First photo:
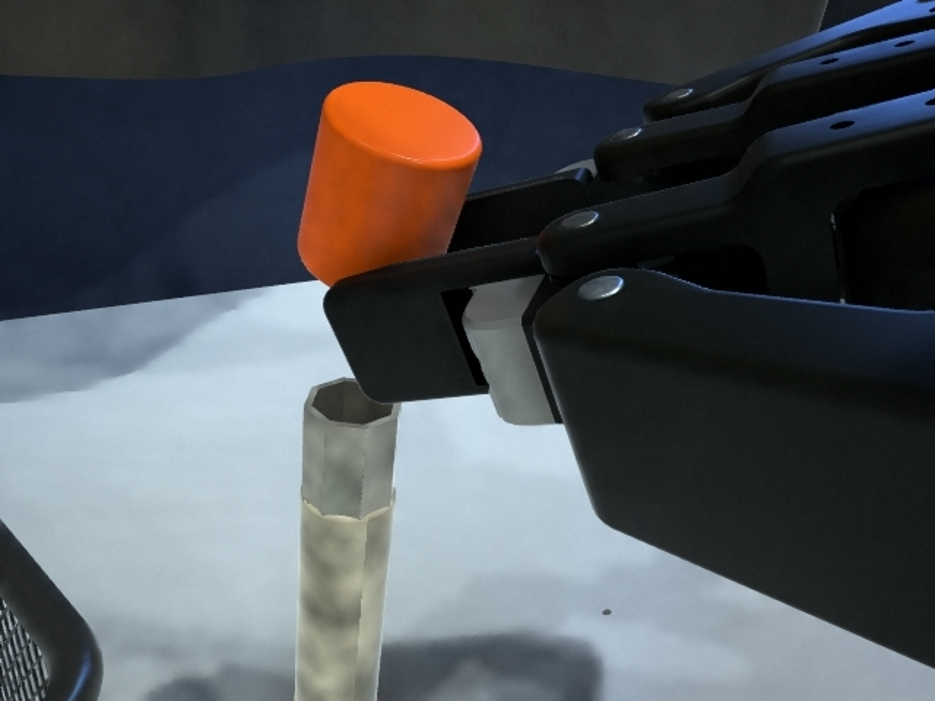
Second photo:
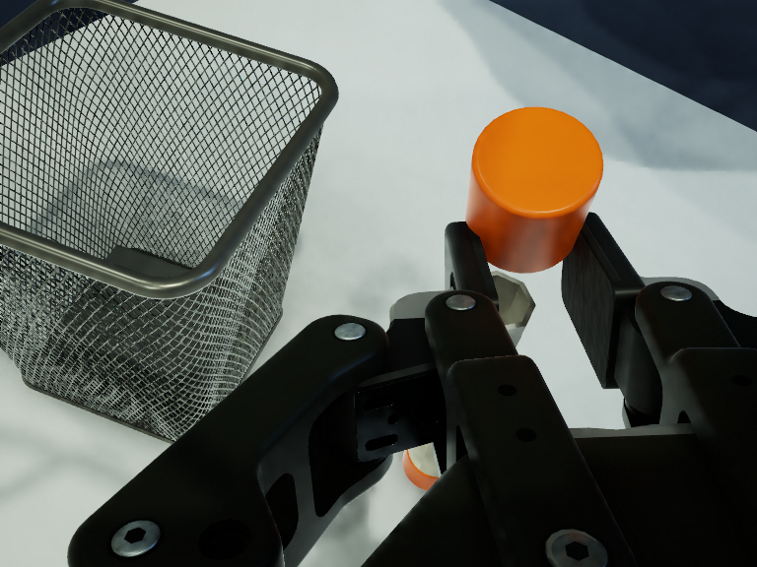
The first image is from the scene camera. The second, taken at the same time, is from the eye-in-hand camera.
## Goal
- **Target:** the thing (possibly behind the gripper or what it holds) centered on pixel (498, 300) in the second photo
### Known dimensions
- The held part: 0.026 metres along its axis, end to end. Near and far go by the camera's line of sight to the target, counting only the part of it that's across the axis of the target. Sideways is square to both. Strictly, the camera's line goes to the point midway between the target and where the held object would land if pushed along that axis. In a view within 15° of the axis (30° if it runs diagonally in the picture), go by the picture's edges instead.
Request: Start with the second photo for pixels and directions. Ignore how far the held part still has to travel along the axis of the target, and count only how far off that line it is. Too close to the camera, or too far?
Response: Too close.

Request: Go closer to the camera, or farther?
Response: Farther.

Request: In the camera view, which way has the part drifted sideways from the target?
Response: To the left

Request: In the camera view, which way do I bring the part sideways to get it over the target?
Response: To the right

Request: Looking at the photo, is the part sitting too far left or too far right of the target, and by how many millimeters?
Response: Too far left, 1 mm

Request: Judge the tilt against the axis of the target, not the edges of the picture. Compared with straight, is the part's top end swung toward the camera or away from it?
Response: The top end is swung toward the camera.

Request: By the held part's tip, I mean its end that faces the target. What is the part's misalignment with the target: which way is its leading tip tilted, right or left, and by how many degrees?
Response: Right, 3 degrees

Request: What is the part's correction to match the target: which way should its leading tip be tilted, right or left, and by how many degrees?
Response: Left, 3 degrees
